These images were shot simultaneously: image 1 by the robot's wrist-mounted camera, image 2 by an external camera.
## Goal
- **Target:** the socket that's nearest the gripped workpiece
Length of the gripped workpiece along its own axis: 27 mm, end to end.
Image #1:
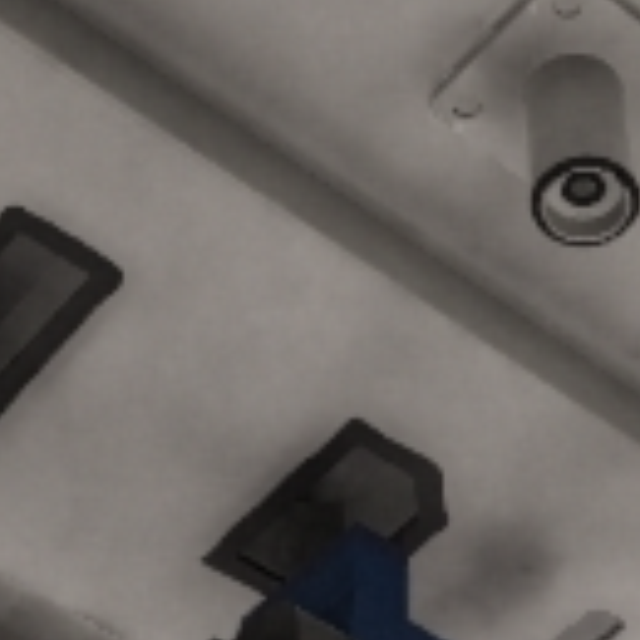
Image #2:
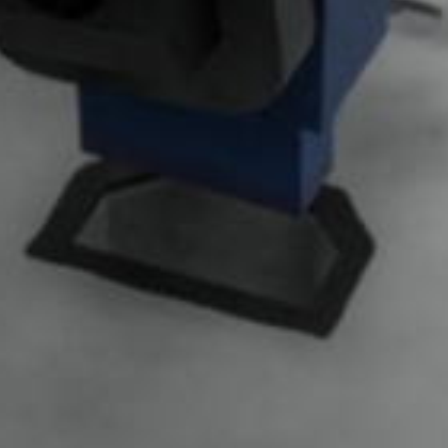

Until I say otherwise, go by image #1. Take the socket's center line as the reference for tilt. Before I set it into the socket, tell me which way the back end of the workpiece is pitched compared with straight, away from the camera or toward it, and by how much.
Away from the camera by 2°
